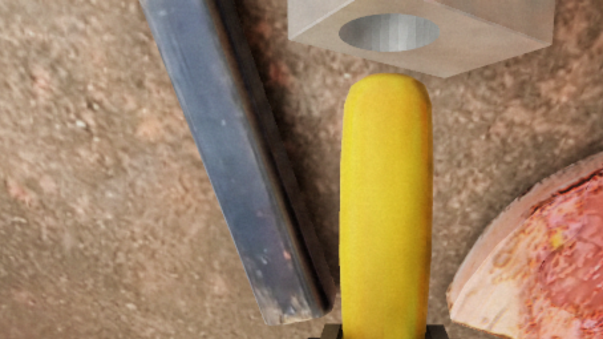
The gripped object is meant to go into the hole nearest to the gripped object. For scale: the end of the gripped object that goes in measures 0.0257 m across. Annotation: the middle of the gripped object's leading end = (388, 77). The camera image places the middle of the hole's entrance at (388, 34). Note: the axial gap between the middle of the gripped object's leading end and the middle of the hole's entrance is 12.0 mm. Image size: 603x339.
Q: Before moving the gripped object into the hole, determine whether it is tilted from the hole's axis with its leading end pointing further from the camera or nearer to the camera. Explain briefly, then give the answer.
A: If it were straight, the gripped object would be seen about 75° from end-on
It's seen about 78° from end-on
Its rear end leans 78 - 75 = 3° further from the camera, so its leading end points nearer to the camera
So: Nearer
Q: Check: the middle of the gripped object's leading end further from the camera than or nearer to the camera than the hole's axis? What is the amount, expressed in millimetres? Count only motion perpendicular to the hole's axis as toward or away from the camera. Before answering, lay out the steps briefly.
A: Leading end at (388, 77), hole at (388, 34)
Gap along the axis ≈ 12.0 mm
Pushed straight in, it lands at (389, 31)
Its miss has a component of 3.2 px nearer to the camera
Scale that way ≈ 1.34 px/mm
Offset = 3.2 / 1.34 = 2.4 mm
So: 2.4 mm nearer
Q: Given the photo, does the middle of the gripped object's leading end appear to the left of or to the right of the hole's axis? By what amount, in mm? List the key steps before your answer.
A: Leading end at (388, 77), hole at (388, 34)
Gap along the axis ≈ 12.0 mm
Pushed straight in, it lands at (389, 31)
Its miss has a component of 0.2 px to the right
Scale that way ≈ 3.58 px/mm
Offset = 0.2 / 3.58 = 0.1 mm
So: 0.1 mm right
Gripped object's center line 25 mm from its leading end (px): (386, 168)
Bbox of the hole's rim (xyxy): [338, 13, 440, 51]
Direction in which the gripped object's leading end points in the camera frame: [0.00, -0.98, -0.21]
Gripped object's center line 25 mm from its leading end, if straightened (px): (386, 168)
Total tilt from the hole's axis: 3°
